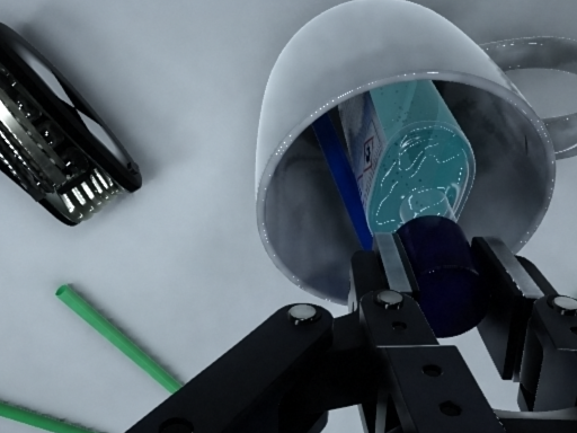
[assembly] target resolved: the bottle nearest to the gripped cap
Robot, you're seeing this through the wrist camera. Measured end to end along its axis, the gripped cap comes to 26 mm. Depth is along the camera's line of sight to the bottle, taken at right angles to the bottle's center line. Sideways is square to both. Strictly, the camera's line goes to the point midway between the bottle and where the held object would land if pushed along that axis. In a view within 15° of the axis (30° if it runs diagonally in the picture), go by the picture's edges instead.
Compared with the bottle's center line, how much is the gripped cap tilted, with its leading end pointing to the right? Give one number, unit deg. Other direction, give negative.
1

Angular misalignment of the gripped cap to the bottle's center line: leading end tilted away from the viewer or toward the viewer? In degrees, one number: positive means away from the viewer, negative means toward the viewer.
9

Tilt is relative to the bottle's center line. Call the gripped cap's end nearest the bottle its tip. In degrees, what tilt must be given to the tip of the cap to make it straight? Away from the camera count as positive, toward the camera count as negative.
-9°
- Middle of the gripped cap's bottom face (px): [427, 247]
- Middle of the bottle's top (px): [424, 208]
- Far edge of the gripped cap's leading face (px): [438, 276]
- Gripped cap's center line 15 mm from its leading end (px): [436, 278]
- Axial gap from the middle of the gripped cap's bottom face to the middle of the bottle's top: 17 mm
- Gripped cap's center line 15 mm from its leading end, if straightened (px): [440, 284]
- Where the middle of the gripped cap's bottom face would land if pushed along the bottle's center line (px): [414, 211]
